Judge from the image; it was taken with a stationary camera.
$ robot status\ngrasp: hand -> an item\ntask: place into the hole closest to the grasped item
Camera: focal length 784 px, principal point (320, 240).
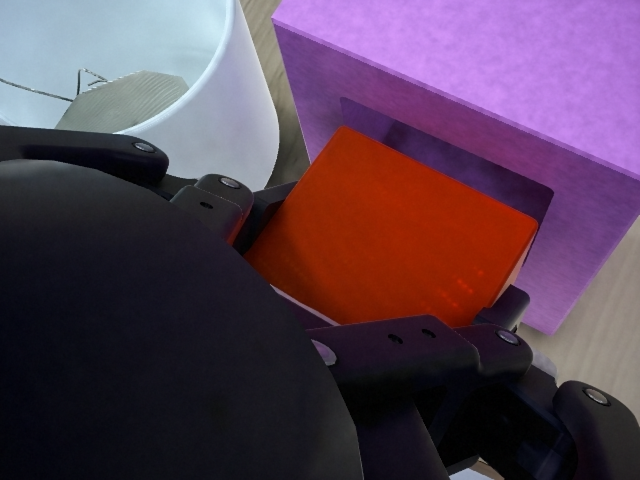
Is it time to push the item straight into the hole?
Not yet. Tilt the item's rear end 3° to the right and 6° away from the viewer, pivoting on its leading end. Shift the item 1.9 mm to the left and 1.9 mm toward the viewer. Then guide it straight in.
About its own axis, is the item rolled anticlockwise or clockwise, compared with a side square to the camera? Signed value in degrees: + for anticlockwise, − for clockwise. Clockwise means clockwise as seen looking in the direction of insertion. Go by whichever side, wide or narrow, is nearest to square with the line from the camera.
11
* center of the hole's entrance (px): (438, 189)
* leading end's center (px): (430, 218)
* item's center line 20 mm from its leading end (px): (392, 279)
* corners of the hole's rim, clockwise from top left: (339, 93), (555, 190), (522, 268), (354, 188)
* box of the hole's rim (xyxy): [339, 93, 555, 268]
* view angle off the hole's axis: 68°
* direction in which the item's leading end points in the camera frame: [0.54, -0.77, 0.34]
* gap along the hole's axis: 7.4 mm
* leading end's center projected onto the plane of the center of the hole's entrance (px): (444, 195)
